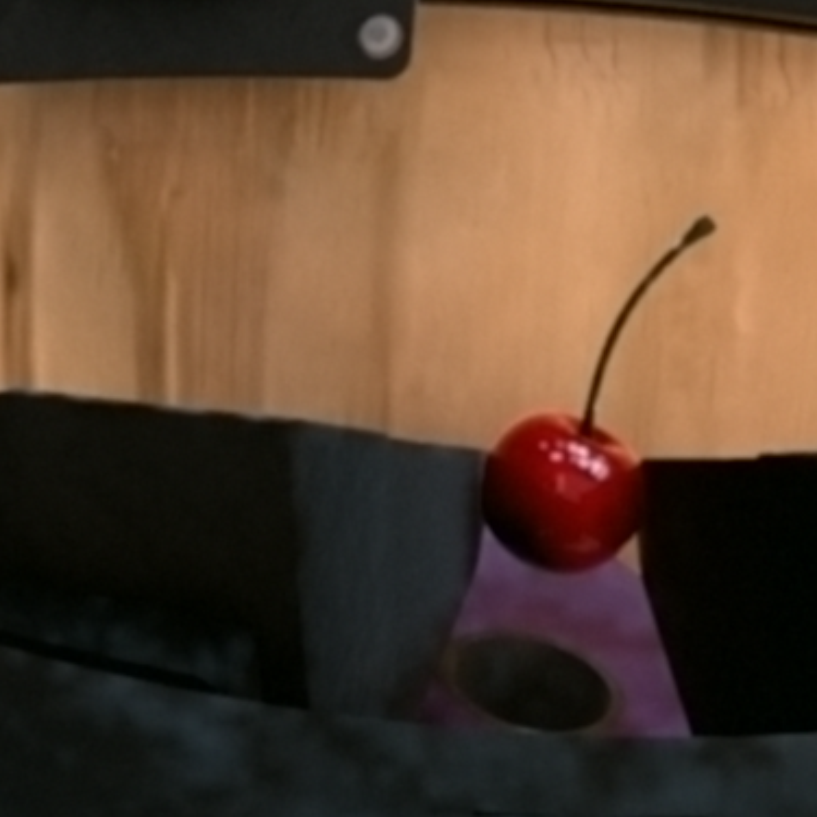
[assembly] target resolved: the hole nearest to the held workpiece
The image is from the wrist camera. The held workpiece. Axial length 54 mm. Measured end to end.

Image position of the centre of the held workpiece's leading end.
(532, 555)
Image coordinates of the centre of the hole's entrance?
(531, 680)
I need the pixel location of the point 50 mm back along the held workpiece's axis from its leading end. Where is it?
(680, 234)
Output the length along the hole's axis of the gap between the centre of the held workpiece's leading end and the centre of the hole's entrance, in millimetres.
18 mm
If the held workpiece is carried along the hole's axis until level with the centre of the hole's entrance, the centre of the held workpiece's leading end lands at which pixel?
(508, 662)
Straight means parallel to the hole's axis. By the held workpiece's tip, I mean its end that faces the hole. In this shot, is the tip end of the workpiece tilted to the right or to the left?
It's tilted to the left.
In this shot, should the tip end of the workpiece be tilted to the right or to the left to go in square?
It should be tilted to the right.
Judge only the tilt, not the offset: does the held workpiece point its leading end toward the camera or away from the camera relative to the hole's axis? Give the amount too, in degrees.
Away, 1 deg
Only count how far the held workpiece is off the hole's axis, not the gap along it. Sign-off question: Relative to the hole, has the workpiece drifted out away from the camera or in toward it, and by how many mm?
Out away from the camera, 4 mm
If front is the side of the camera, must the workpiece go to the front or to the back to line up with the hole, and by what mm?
To the front, 4 mm.
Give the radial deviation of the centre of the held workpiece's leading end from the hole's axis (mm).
5 mm
